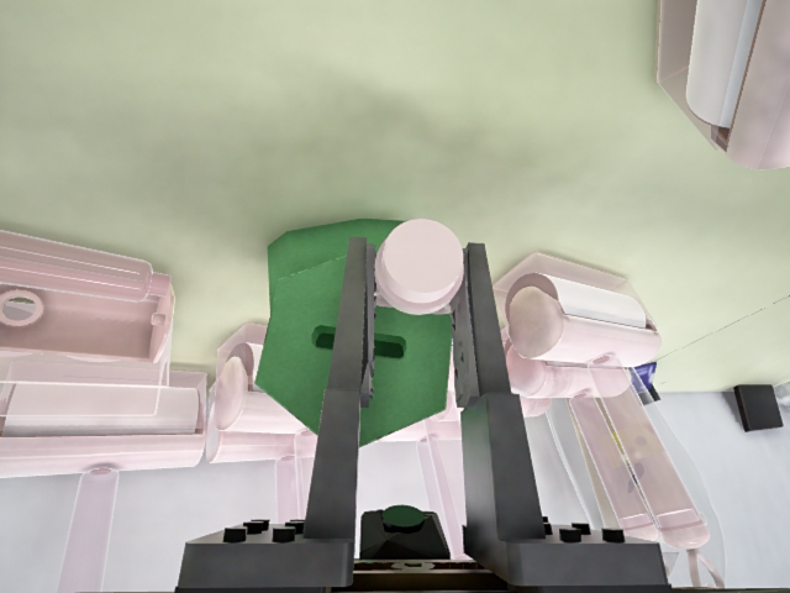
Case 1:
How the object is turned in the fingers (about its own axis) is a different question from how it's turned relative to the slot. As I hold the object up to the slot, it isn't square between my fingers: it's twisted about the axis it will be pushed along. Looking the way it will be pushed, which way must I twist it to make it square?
Counterclockwise

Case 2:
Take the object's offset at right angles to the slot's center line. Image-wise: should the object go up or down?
Down

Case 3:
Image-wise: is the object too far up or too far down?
Too far up

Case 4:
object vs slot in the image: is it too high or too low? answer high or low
high

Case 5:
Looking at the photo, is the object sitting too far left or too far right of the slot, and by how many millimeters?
Too far right, 15.1 mm

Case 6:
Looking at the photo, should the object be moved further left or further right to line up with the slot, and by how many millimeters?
Further left, 15.1 mm

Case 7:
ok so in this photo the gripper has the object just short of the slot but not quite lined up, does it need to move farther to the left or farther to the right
farther to the left
